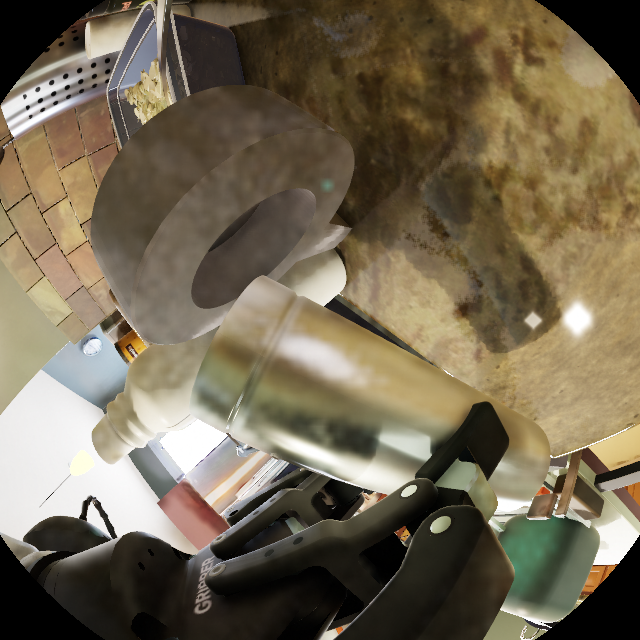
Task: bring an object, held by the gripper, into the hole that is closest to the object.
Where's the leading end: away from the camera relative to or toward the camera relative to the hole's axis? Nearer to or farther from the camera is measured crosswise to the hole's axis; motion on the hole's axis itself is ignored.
away
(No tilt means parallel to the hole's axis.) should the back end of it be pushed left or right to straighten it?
left
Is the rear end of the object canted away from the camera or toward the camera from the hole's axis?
away
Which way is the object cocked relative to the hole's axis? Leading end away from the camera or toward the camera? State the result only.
toward
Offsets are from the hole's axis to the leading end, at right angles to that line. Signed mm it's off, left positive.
28.8 mm
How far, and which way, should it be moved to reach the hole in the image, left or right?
28.8 mm right
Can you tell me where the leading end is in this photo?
(227,345)
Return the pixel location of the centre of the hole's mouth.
(258,253)
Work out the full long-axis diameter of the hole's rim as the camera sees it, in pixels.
162 px
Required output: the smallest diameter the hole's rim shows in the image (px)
62 px
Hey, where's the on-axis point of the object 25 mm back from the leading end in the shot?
(292,378)
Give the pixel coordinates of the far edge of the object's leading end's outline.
(238,345)
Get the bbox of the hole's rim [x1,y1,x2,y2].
[191, 188, 315, 308]
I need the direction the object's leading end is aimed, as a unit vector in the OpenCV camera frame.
[-0.88, -0.46, -0.11]
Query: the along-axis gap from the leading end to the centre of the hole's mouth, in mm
15.6 mm
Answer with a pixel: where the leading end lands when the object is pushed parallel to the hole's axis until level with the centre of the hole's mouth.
(200,312)
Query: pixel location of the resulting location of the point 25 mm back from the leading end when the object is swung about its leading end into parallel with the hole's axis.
(277,399)
